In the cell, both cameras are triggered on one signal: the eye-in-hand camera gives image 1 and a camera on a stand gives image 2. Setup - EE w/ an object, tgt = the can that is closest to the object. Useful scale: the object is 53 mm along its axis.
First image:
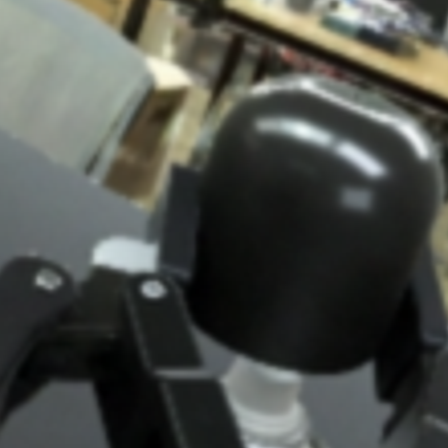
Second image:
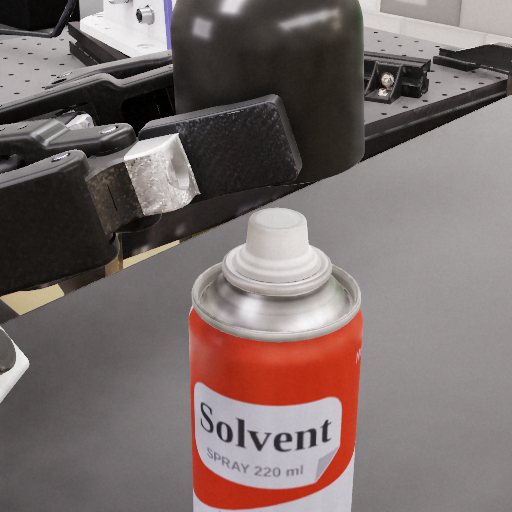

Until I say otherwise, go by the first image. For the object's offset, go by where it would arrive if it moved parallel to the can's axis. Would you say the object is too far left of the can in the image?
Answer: Yes

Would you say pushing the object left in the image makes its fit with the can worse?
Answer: Yes

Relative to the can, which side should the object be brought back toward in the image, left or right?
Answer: Right

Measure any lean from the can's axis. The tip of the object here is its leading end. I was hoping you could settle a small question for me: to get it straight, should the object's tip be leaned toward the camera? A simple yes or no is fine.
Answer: Yes

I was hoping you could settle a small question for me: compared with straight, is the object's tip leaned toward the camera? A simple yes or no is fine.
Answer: No

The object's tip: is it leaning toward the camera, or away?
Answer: away

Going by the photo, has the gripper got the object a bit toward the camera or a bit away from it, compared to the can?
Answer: A bit toward the camera, 5 mm.
